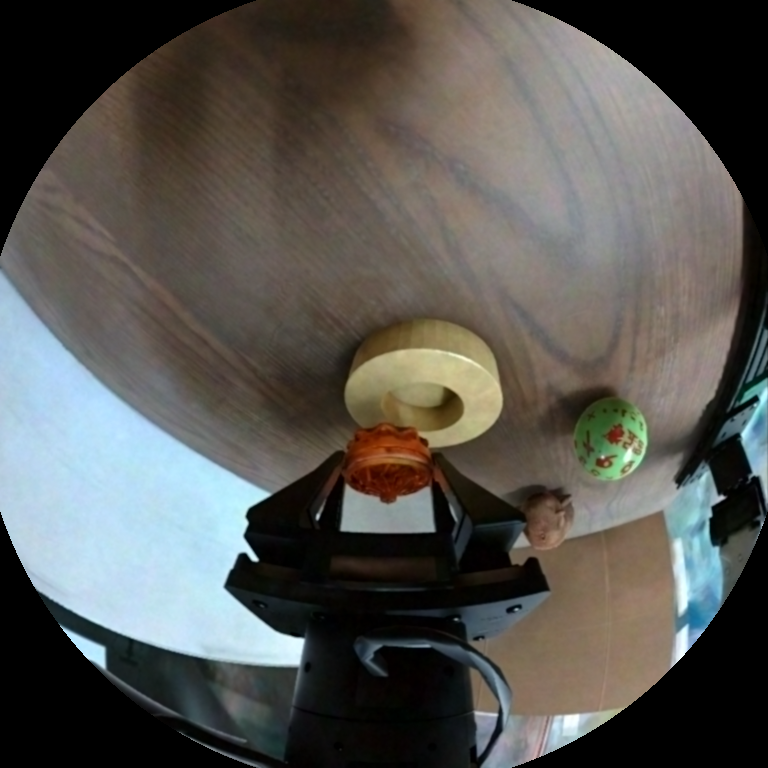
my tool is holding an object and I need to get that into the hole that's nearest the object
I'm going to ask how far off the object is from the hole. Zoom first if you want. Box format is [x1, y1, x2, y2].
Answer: [290, 350, 520, 580]
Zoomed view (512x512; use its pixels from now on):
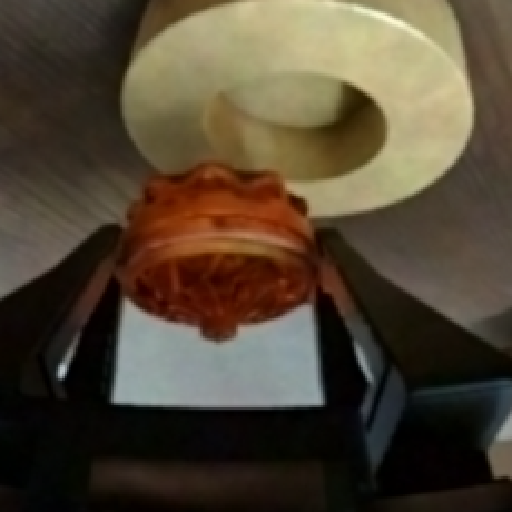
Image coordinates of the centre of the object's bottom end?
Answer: (217, 215)
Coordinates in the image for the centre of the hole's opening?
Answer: (295, 133)
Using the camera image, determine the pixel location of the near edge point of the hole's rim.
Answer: (306, 71)
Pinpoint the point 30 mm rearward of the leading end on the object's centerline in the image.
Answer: (218, 315)
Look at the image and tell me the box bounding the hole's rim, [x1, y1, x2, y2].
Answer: [203, 70, 388, 182]
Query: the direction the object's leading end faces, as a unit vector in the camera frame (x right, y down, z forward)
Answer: [0.00, -0.70, 0.71]
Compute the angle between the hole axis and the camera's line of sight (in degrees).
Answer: 54°
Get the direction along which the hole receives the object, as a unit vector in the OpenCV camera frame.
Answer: [0.14, -0.75, 0.65]
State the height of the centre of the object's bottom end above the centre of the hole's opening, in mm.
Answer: 26 mm
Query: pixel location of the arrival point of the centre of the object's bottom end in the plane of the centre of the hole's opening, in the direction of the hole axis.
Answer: (228, 138)
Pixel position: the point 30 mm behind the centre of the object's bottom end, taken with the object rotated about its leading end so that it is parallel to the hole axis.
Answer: (202, 317)
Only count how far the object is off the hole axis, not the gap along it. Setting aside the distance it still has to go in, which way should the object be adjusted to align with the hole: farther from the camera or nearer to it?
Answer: Nearer
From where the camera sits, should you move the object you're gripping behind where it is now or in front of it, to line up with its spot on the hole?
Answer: In front
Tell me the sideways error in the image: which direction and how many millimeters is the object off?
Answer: Left, 19 mm
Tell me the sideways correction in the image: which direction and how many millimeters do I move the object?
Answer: Right, 19 mm
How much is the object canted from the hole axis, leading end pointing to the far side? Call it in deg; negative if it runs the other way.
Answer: +4
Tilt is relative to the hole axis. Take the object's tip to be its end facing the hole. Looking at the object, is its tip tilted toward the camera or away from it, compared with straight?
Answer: away
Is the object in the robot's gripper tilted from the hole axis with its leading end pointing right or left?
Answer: Left
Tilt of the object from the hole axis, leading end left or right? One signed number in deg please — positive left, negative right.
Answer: +8
